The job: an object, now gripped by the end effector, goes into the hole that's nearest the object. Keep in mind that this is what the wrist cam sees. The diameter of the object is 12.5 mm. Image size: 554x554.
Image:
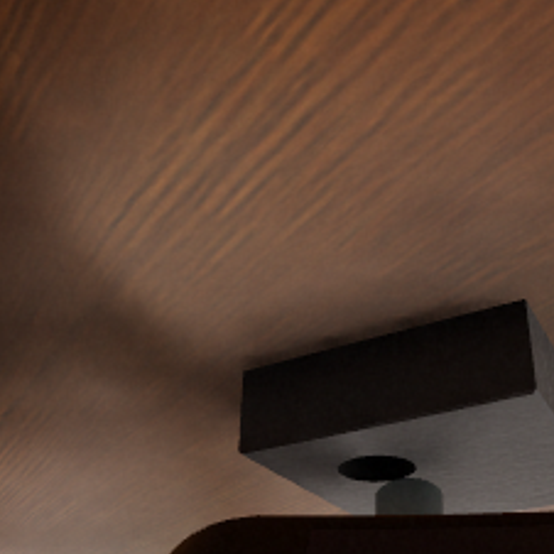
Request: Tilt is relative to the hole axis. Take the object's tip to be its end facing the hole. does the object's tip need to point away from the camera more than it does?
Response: no
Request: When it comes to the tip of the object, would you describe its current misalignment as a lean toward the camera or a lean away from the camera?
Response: Away
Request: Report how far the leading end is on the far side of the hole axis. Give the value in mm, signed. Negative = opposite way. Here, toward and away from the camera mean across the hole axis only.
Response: -0.1
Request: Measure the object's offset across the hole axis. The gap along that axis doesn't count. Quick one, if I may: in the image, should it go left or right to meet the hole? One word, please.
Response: left
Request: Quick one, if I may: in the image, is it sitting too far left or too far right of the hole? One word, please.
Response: right
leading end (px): (408, 493)
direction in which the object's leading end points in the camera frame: [0.02, -0.78, 0.63]
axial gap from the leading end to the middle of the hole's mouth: 5.0 mm
